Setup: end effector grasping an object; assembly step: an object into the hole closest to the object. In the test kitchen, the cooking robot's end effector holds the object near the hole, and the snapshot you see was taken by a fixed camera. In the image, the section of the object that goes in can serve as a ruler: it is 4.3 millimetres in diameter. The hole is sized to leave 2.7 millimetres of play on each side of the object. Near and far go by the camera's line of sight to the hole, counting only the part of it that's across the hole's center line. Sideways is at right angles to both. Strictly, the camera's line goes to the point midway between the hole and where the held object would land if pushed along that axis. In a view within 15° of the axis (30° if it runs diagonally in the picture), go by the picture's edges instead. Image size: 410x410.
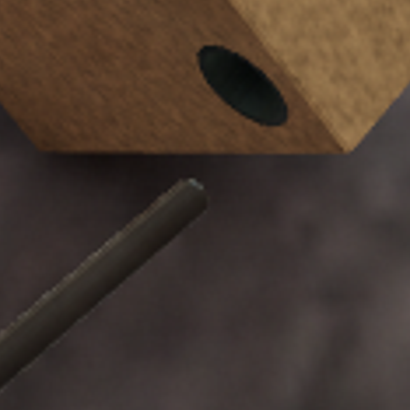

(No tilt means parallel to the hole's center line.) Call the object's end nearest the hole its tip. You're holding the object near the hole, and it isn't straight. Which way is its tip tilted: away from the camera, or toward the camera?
toward
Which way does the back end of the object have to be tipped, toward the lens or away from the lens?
Toward the lens
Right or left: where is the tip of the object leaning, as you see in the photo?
right
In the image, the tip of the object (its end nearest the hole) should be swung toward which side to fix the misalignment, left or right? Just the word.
left
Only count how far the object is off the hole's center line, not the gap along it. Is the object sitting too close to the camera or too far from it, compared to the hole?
Too close
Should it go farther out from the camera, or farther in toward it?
Farther out from the camera, 4.5 mm.
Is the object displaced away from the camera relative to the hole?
No
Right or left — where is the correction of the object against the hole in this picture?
Left
